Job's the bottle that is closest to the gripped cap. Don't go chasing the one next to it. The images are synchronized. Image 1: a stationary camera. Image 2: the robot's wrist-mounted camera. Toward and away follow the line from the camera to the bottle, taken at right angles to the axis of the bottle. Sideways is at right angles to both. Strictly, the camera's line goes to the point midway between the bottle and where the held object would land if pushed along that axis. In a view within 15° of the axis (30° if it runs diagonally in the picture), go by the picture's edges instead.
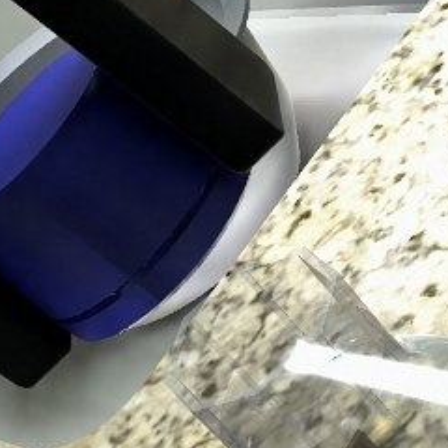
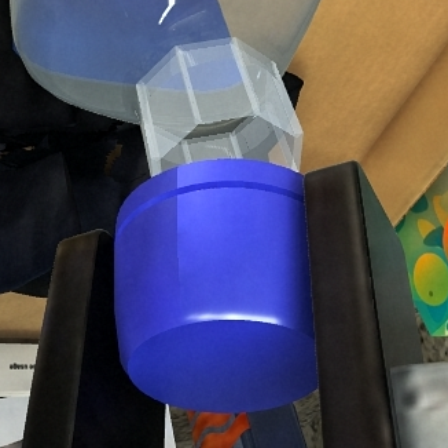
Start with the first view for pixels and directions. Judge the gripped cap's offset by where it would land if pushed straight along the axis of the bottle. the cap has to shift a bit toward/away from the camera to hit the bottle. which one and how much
toward, 5.1 mm
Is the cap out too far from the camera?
Yes
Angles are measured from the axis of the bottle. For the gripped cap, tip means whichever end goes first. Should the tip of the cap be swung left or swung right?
It should be swung left.
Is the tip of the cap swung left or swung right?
It's swung right.
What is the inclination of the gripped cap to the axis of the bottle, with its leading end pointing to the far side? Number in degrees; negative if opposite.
-8
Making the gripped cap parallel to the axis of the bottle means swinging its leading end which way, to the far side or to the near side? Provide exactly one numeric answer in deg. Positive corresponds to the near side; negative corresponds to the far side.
-8
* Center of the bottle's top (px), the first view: (249, 325)
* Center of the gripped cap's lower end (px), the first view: (167, 235)
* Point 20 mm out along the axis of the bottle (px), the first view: (150, 218)
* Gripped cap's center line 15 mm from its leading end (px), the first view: (69, 160)
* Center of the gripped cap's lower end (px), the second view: (226, 226)
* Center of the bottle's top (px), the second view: (227, 166)
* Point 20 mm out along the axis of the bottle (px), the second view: (258, 271)
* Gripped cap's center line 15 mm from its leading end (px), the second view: (228, 322)
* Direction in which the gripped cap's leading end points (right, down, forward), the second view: [0.00, -0.72, 0.69]
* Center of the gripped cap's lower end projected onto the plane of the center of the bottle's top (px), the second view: (207, 153)
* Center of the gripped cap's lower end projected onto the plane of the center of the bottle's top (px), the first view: (235, 308)
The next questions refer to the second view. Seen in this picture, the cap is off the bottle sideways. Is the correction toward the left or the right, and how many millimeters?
Toward the right, 2.6 mm
